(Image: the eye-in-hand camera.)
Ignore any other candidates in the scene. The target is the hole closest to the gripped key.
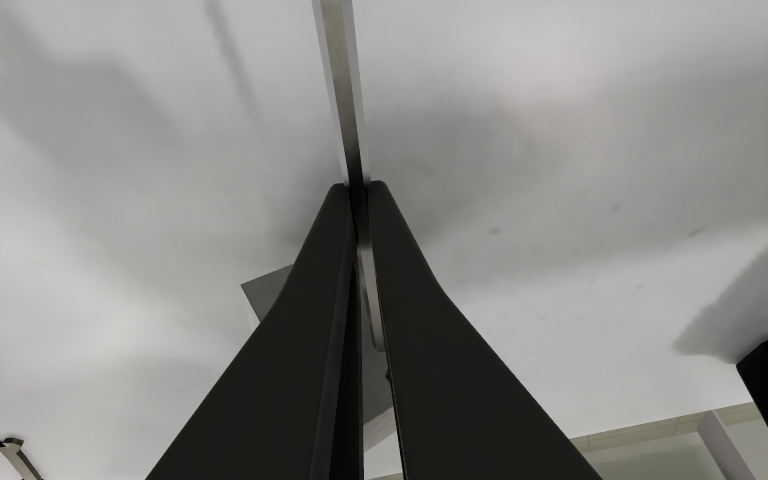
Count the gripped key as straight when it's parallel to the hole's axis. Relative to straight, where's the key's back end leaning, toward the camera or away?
It's leaning toward the camera.
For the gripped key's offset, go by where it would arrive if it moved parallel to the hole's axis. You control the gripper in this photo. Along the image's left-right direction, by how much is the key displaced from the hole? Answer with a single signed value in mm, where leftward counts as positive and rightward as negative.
+7.9 mm
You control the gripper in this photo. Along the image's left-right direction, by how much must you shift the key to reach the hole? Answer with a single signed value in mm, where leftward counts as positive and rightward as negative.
-7.9 mm
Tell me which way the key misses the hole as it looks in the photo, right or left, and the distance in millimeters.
Left, 7.9 millimeters
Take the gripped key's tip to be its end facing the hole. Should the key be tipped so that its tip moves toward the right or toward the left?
Its tip should move toward the left.
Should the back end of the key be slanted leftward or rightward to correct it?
It should be slanted rightward.
